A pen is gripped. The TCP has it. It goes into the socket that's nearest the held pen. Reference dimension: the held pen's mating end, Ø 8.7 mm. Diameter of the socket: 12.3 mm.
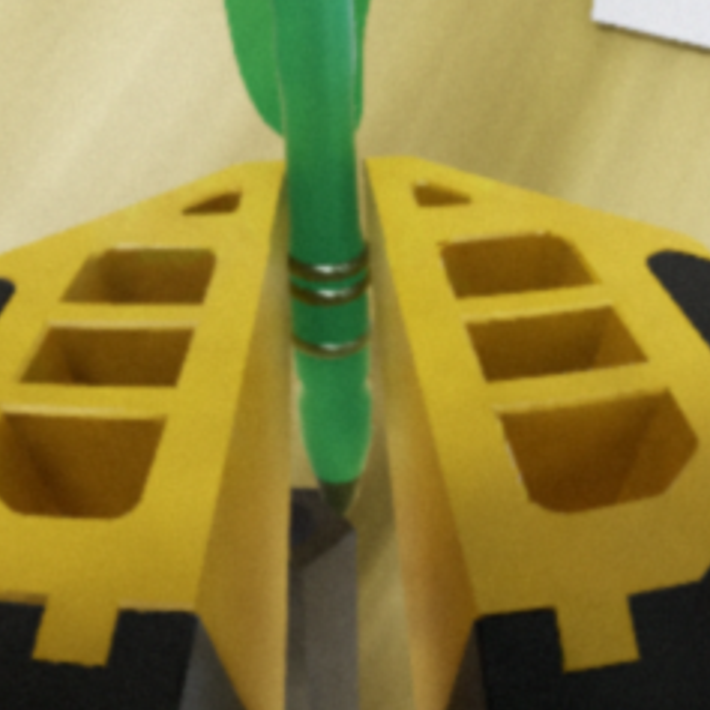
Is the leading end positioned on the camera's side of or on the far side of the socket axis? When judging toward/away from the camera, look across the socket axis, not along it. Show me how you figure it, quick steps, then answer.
Leading end at (340, 513), socket at (269, 524)
Gap along the axis ≈ 3.2 mm
Pushed straight in, it lands at (341, 532)
Its miss has a component of 11.0 px towards the camera
Scale that way ≈ 4.25 px/mm
Offset = 11.0 / 4.25 = 2.6 mm
Final answer: Camera's side
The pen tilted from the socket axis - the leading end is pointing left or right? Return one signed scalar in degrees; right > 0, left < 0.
2
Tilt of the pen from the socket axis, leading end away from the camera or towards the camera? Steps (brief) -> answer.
If it were straight, the pen would be seen about 55° from end-on
It's seen about 44° from end-on
Its back end leans 55 - 44 = 11° towards the camera, so its leading end points away from the camera
Final answer: Away
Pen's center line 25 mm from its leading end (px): (332, 365)
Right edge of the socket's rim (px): (317, 522)
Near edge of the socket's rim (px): (269, 551)
